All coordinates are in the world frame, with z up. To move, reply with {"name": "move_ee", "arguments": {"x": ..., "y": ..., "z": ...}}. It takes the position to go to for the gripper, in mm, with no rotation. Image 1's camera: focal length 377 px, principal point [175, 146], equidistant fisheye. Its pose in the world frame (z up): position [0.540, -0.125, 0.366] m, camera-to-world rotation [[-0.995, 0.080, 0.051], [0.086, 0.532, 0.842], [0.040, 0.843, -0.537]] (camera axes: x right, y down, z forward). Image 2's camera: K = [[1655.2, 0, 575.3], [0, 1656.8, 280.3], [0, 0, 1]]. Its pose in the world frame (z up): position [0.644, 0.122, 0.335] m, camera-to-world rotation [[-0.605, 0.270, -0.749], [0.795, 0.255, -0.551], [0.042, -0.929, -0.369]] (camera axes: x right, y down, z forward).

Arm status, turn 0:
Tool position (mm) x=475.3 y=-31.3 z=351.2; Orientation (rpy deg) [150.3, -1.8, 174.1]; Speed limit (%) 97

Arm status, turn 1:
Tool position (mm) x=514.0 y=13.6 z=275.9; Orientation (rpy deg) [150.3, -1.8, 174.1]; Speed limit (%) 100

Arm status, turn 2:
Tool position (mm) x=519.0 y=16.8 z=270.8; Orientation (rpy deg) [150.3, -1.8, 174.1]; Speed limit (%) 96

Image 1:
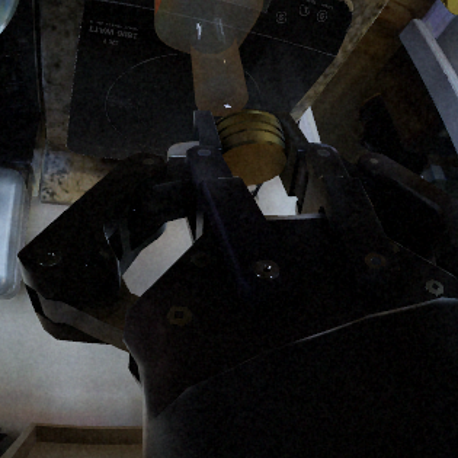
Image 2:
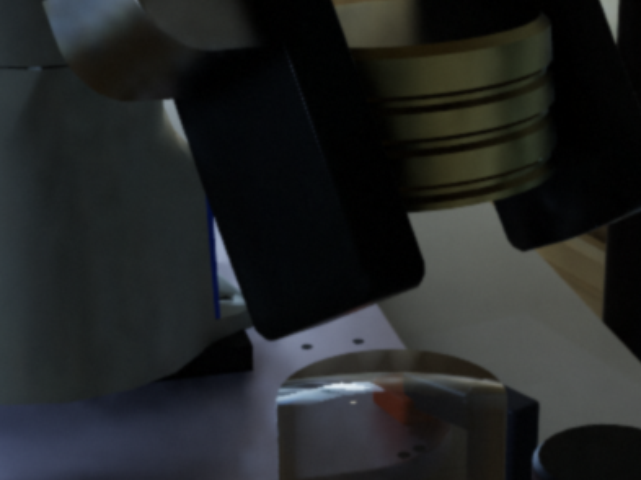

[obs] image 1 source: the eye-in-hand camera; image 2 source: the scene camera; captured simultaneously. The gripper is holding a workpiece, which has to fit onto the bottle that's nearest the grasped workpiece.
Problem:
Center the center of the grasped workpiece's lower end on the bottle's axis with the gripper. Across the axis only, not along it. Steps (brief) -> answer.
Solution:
Now at x=519.0 y=16.8 z=270.8
Move by x=7.5 y=3.8 z=0.0
x: 519.0 + 7.5 = 526.5
y: 16.8 + 3.8 = 20.6
z: 270.8 + 0.0 = 270.8
Answer: {"name": "move_ee", "arguments": {"x": 526.5, "y": 20.6, "z": 270.8}}
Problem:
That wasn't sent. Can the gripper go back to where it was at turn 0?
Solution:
{"name": "move_ee", "arguments": {"x": 475.3, "y": -31.3, "z": 351.2}}
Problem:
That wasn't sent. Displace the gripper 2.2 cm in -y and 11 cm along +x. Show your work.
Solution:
Now at x=519.0 y=16.8 z=270.8
Move by x=110.0 y=-22.0 z=0.0
x: 519.0 + 110.0 = 629.0
y: 16.8 - 22.0 = -5.2
z: 270.8 + 0.0 = 270.8
Answer: {"name": "move_ee", "arguments": {"x": 629.0, "y": -5.2, "z": 270.8}}
